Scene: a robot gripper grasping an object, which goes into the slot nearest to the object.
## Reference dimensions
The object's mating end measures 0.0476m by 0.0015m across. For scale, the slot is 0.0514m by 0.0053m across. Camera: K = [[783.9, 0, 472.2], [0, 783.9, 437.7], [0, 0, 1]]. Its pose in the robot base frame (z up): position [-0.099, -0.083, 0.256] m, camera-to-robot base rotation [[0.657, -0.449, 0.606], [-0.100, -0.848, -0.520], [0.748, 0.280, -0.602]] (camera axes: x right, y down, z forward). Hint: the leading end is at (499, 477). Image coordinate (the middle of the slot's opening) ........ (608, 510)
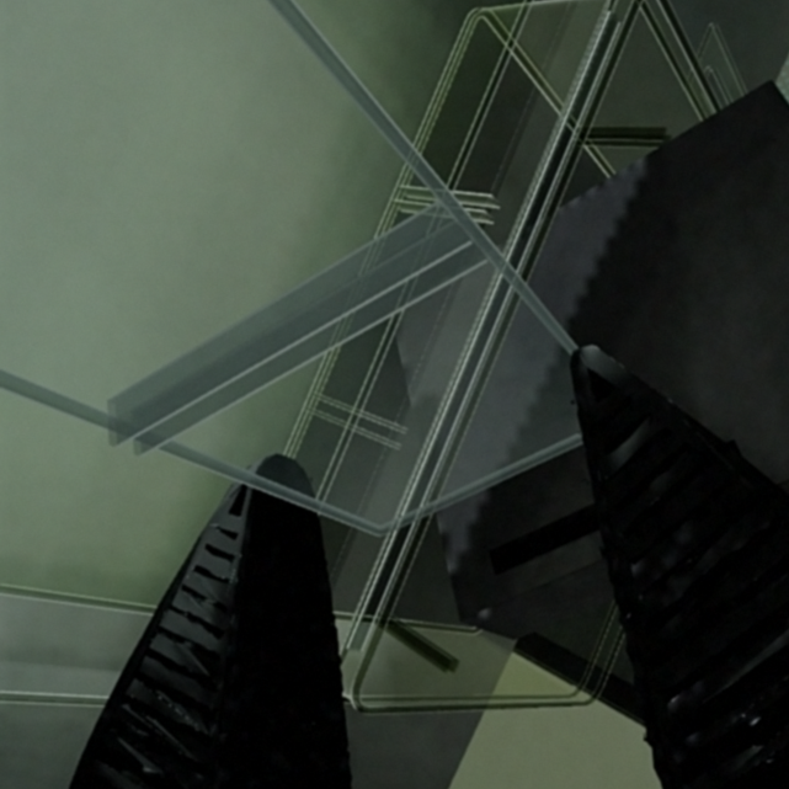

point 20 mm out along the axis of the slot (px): (564, 476)

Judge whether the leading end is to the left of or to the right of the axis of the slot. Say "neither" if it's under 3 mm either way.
left

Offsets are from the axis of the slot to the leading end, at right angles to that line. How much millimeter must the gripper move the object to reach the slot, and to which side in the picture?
9 mm to the right

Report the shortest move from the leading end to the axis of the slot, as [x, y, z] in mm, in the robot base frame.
[3.9, 3.3, 7.0]
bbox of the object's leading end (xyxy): [378, 411, 634, 537]
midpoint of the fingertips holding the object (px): (419, 397)

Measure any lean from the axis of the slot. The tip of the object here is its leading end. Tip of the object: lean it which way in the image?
Right

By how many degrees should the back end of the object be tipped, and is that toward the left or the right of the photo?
3.0°, toward the left.
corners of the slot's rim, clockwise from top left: (488, 551), (734, 439), (746, 464), (495, 575)
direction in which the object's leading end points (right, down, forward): [0.45, 0.32, 0.83]

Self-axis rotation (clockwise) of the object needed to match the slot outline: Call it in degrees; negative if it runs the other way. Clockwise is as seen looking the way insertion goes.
-0.2

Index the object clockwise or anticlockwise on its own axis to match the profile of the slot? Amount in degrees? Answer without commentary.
anticlockwise, 0.2°

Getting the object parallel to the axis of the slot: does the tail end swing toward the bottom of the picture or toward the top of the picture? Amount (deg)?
up, 3.0°

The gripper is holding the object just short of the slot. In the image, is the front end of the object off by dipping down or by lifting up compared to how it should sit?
up

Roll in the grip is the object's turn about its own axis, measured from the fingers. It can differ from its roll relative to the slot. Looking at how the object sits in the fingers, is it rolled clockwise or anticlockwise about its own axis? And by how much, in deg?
anticlockwise, 8.8°
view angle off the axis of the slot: 27.0°
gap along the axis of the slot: 27 mm

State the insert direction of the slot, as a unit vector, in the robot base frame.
[0.65, -0.76, 0.00]
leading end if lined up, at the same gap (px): (547, 462)
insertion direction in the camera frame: [0.50, 0.36, 0.79]
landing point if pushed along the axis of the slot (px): (566, 522)
